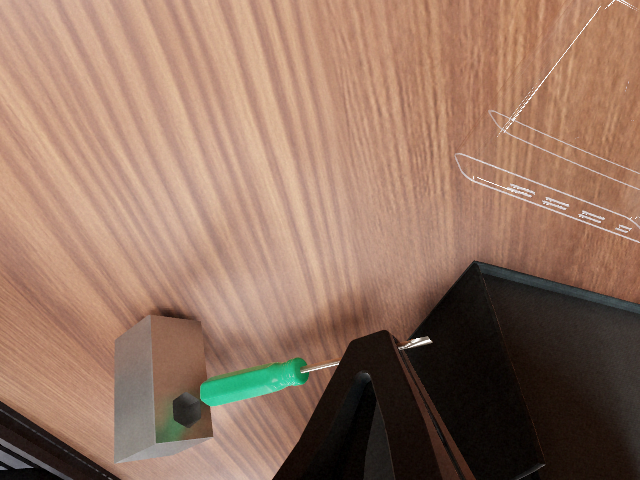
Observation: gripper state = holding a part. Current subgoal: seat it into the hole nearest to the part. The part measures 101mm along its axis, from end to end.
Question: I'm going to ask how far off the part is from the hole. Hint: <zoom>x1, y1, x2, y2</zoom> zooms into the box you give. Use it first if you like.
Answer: <zoom>140, 320, 300, 480</zoom>
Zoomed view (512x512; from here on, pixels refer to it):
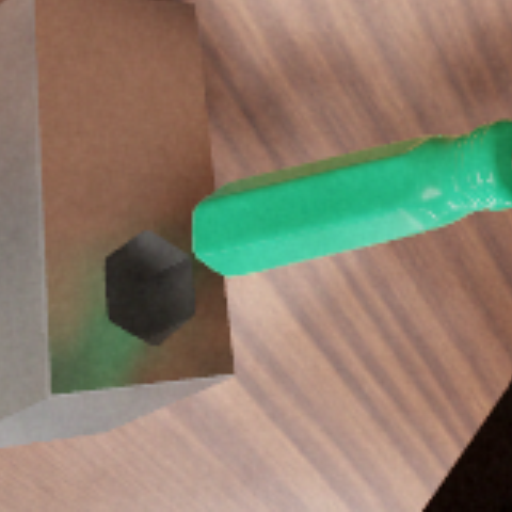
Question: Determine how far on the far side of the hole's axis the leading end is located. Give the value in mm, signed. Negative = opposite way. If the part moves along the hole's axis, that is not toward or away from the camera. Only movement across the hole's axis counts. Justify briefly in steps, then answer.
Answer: Leading end at (215, 232), hole at (150, 286)
Gap along the axis ≈ 5.5 mm
Pushed straight in, it lands at (189, 246)
Its miss has a component of 51.6 px to the far side
Scale that way ≈ 6.66 px/mm
Offset = 51.6 / 6.66 = 7.7 mm
Answer: +7.7
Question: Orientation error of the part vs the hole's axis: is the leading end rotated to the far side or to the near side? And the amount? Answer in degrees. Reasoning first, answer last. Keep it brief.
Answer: If it were straight, the part would be seen about 40° from end-on
It's seen about 39° from end-on
Its tail end leans 40 - 39 = 1° to the near side, so its leading end points to the far side
Answer: 1° to the far side
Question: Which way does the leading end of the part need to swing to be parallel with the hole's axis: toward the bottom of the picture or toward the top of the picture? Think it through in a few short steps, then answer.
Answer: Leading end at (215, 232)
50 mm back along its center line: (508, 163)
If it were straight, that would be at (487, 91)
The difference has a component of 73.7 px toward the bottom of the picture
At about 9.17 px/mm, that's 73.7 / 9.17 = 8.0 mm
Its tail end leans asin(8.0 / 50) = 9° that way, so its leading end points toward the top of the picture
Answer: down
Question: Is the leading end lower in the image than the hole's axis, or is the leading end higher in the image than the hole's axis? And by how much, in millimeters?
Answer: 2.3 mm higher
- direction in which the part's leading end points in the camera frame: [-0.79, 0.34, 0.51]
